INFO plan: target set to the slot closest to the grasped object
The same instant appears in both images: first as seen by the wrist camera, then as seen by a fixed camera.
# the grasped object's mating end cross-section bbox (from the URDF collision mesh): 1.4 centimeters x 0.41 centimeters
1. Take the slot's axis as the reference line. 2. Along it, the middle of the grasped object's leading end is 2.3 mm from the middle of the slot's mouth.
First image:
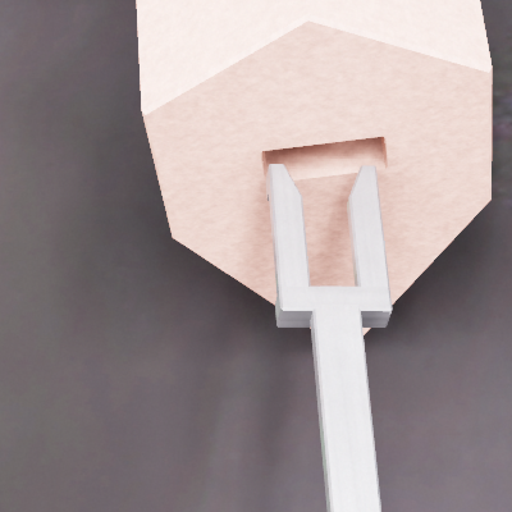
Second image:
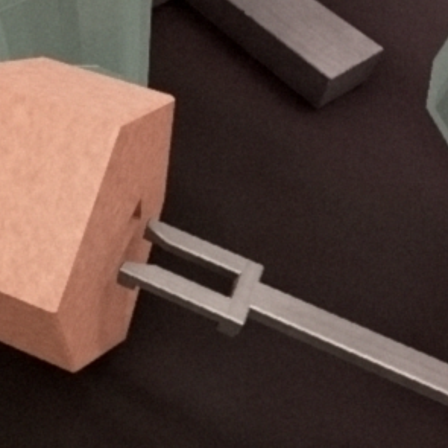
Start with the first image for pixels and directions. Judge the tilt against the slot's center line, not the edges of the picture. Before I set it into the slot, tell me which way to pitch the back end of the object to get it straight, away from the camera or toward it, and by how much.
Toward the camera by 5°
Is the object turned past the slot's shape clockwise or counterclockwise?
clockwise
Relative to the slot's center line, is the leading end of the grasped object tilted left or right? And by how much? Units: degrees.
Right, 1°
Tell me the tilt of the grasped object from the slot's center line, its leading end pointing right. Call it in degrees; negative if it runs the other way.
+1
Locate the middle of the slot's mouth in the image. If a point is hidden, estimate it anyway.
(324, 160)
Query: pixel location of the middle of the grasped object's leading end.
(320, 172)
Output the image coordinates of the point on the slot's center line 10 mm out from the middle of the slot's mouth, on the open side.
(331, 220)
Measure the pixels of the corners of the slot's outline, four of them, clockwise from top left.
(259, 151), (385, 136), (387, 168), (265, 183)
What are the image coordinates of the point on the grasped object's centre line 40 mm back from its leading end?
(347, 447)
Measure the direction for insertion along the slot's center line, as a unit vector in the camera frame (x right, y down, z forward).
[-0.08, -0.86, 0.50]
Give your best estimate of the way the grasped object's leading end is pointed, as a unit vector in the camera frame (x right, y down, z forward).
[-0.08, -0.90, 0.42]
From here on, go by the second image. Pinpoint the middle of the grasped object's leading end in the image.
(133, 249)
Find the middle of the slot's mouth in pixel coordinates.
(122, 242)
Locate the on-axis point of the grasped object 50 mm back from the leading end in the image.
(409, 370)
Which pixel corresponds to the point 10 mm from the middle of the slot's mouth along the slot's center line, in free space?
(175, 262)
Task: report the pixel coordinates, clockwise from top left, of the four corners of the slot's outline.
(141, 196), (140, 219), (104, 288), (102, 269)
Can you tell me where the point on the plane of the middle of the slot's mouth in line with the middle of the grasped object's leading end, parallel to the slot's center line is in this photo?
(121, 244)
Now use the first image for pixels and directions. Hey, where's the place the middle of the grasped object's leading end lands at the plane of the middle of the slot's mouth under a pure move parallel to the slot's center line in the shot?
(319, 159)
